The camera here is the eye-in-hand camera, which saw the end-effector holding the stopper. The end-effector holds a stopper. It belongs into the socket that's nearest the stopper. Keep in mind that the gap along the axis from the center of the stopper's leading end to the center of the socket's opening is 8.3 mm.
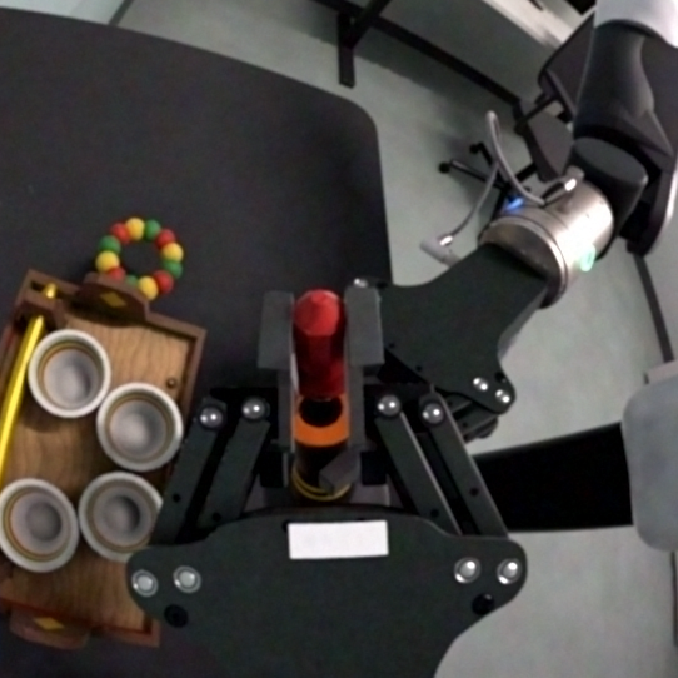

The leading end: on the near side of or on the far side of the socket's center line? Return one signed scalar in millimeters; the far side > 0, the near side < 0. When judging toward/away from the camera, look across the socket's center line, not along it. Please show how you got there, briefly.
Leading end at (320,384), socket at (319,407)
Gap along the axis ≈ 8.3 mm
Pushed straight in, it lands at (321,397)
Its miss has a component of 9.4 px to the far side
Scale that way ≈ 2.58 px/mm
Offset = 9.4 / 2.58 = 3.6 mm
So: 3.6

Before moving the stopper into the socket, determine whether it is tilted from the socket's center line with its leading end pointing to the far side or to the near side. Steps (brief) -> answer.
Leading end at (320,384)
30 mm back along its center line: (319,333)
If it were straight, that would be at (319,322)
The difference has a component of 10.0 px to the near side
At about 2.9 px/mm, that's 10.0 / 2.9 = 3.4 mm
Its tail end leans asin(3.4 / 30) = 7° that way, so its leading end points to the far side
So: far side

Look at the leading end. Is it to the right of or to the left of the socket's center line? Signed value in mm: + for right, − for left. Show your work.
Leading end at (320,384), socket at (319,407)
Gap along the axis ≈ 8.3 mm
Pushed straight in, it lands at (321,397)
Its miss has a component of 2.5 px right
Scale that way ≈ 3.0 px/mm
Offset = 2.5 / 3.0 = 0.8 mm
So: 0.8

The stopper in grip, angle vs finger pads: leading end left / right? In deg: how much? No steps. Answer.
0°
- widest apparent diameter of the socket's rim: 45 px
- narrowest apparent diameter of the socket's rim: 38 px
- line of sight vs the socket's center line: 30°
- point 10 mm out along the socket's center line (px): (318,391)
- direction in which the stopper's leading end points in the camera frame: [-0.11, 0.57, 0.81]
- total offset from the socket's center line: 3.8 mm
